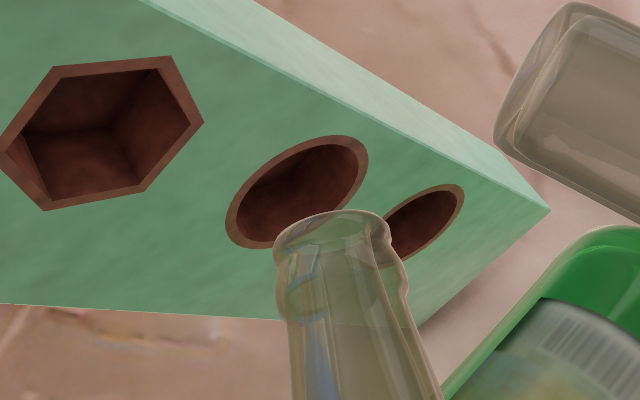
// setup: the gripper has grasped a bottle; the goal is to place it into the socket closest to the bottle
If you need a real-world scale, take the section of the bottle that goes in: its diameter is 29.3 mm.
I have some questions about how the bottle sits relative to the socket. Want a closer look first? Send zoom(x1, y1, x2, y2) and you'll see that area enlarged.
zoom(110, 10, 500, 400)
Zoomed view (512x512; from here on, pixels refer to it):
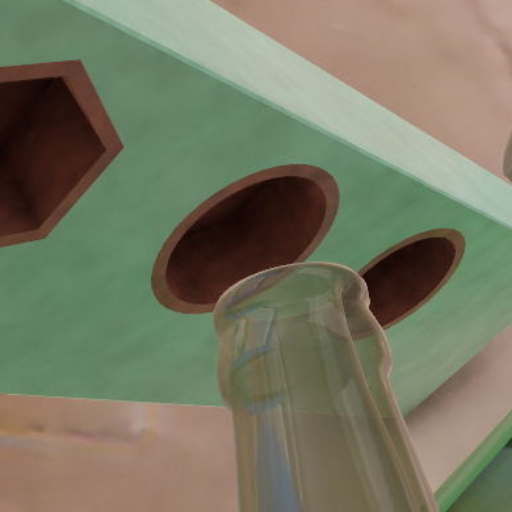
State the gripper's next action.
Tilt the bottle's tail end 20° right and 2° toward the camera, pivoting on its leading end. Then slide it straight in.
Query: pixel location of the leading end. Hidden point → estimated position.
[287, 293]
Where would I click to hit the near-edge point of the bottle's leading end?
[267, 265]
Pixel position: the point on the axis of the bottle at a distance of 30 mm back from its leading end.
[324, 463]
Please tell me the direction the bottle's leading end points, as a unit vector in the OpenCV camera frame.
[-0.19, -0.88, 0.43]
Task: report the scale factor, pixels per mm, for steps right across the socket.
5.6
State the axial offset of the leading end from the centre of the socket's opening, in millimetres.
12 mm
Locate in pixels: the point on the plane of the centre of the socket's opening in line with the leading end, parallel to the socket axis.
[252, 242]
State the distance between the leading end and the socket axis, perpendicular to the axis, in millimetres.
1 mm
